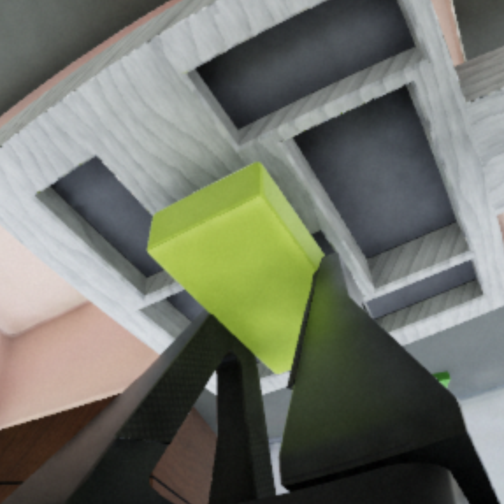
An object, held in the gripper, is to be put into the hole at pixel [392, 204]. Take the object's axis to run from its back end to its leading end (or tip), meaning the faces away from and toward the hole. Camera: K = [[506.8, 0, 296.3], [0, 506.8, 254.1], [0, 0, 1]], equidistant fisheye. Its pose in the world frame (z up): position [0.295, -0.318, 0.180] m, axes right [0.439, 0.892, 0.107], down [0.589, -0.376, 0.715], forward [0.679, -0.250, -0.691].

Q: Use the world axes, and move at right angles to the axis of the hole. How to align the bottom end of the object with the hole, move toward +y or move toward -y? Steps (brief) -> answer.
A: Move to the right ≈ 34.3 mm, along [0.25, 0.97, 0.00]
Move further from the camera ≈ -4.1 mm, along [0.97, -0.25, 0.00]
y: 34.3 × 0.97 + -4.1 × -0.25 = 34.3 mm
=> +y
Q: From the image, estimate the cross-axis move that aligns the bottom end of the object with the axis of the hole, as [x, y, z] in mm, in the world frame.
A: [4.6, 34.3, 0.0]
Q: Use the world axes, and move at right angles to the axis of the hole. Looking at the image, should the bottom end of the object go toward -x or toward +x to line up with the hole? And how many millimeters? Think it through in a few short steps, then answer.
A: Move to the right ≈ 34.3 mm, along [0.25, 0.97, 0.00]
Move further from the camera ≈ -4.1 mm, along [0.97, -0.25, 0.00]
x: 34.3 × 0.25 + -4.1 × 0.97 = 4.6 mm
=> +x, 4.6 mm
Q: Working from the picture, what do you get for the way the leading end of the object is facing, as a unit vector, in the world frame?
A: [0.03, 0.00, -1.00]
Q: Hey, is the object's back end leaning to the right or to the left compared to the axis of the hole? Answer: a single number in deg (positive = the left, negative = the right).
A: 1
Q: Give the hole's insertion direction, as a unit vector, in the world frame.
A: [0.00, 0.00, -1.00]
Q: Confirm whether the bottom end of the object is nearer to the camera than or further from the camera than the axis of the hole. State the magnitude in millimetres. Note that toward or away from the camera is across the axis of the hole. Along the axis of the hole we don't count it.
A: Further, 4.1 mm
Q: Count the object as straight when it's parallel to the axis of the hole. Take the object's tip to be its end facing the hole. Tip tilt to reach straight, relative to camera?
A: 2° toward the camera.
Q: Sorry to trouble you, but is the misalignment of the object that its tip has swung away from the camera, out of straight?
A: Yes
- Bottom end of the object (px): (267, 265)
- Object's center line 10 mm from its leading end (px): (269, 295)
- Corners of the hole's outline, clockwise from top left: (280, 143), (414, 82), (472, 252), (373, 292)
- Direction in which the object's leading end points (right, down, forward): [-0.09, -0.70, 0.71]
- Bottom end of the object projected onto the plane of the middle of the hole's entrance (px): (265, 244)
